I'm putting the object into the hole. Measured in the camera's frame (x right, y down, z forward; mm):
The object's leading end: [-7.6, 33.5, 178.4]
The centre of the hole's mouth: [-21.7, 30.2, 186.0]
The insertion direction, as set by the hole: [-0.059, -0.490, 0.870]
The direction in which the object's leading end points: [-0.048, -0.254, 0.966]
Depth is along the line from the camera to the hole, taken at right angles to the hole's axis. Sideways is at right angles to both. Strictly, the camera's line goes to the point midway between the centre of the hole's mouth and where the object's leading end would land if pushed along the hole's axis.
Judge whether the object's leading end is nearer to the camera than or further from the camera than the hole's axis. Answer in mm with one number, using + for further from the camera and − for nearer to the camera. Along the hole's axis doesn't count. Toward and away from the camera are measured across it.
-1.6
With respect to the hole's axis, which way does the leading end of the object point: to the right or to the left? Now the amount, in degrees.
1.3 deg right
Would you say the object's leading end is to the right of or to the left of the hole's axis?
right
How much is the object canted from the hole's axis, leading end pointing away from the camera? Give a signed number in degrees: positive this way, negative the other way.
14.6
